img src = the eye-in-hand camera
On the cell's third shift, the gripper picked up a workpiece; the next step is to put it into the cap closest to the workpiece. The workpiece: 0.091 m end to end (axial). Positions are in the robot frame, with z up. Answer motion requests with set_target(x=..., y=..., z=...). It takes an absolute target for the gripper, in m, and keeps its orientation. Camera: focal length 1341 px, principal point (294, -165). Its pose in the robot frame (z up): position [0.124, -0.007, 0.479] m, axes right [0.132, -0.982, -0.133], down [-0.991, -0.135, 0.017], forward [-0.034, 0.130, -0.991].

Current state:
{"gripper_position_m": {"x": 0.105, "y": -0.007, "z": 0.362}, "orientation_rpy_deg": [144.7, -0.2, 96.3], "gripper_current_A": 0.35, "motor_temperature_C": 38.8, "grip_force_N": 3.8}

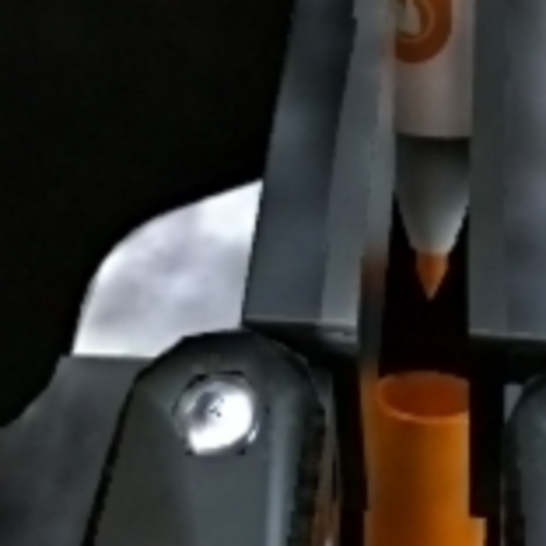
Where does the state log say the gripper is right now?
{"x": 0.105, "y": -0.007, "z": 0.362}
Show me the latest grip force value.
3.8 N
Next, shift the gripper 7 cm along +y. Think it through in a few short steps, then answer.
Now at {"x": 0.105, "y": -0.007, "z": 0.362}
Move by {"x": 0.000, "y": 0.070, "z": 0.000}
x: 0.105 + 0.000 = 0.105
y: -0.007 + 0.070 = 0.063
z: 0.362 + 0.000 = 0.362
Final answer: set_target(x=0.105, y=0.063, z=0.362)
